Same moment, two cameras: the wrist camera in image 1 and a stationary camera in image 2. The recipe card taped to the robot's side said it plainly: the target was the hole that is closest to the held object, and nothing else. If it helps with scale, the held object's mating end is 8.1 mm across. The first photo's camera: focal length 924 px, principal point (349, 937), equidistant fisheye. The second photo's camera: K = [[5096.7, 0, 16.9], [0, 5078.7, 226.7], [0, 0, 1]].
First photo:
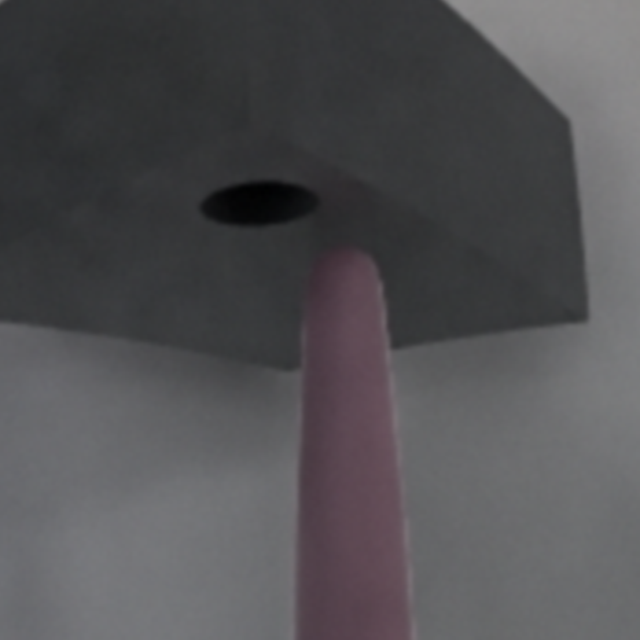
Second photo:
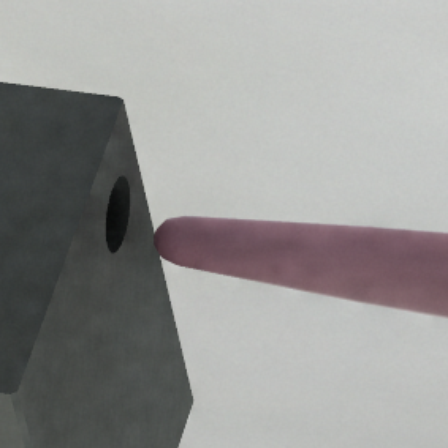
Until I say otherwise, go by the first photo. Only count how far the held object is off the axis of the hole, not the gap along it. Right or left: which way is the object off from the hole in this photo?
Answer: It's off to the right.
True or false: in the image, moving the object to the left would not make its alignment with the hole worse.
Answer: True
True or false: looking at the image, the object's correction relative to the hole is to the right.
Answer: False
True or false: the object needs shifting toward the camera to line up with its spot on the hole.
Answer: True
